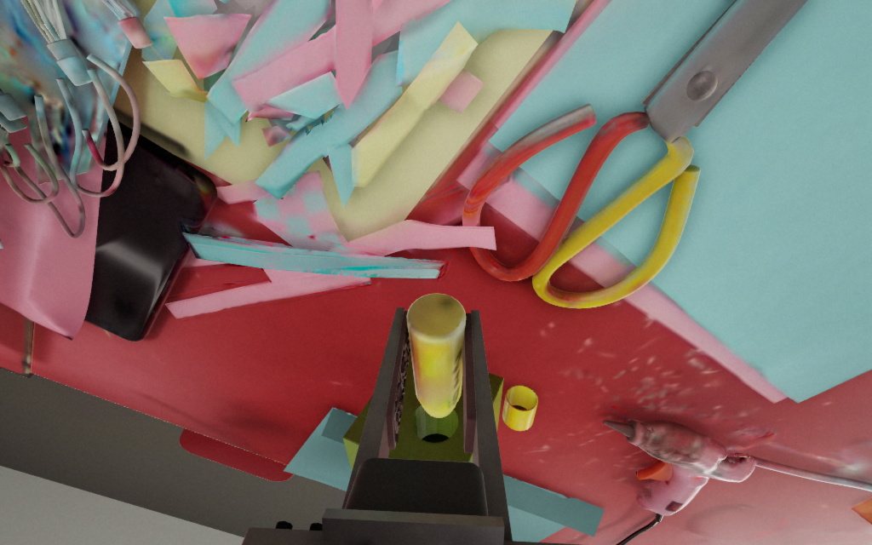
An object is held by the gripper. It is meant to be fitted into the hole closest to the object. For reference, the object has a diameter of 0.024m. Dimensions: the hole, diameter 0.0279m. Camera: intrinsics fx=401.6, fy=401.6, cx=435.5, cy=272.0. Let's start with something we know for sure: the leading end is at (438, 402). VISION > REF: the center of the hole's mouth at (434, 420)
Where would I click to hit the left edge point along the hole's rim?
(411, 421)
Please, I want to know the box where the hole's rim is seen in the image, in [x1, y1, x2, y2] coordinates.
[411, 400, 458, 442]
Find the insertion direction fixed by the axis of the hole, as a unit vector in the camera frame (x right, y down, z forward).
[0.02, 0.81, 0.59]
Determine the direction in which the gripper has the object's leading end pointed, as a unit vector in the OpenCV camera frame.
[0.02, 0.67, 0.74]
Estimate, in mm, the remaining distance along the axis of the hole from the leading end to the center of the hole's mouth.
23.7 mm
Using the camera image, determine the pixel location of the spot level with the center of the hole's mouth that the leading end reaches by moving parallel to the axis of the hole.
(439, 427)
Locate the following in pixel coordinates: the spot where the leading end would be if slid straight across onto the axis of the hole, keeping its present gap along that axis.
(433, 396)
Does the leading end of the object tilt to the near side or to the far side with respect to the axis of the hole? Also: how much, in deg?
11.3° to the far side
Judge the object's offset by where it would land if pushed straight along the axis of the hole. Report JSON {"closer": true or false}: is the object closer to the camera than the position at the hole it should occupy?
{"closer": true}
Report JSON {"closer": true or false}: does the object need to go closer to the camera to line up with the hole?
{"closer": false}
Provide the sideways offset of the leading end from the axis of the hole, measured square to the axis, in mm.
5.3
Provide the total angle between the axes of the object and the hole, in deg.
11.3
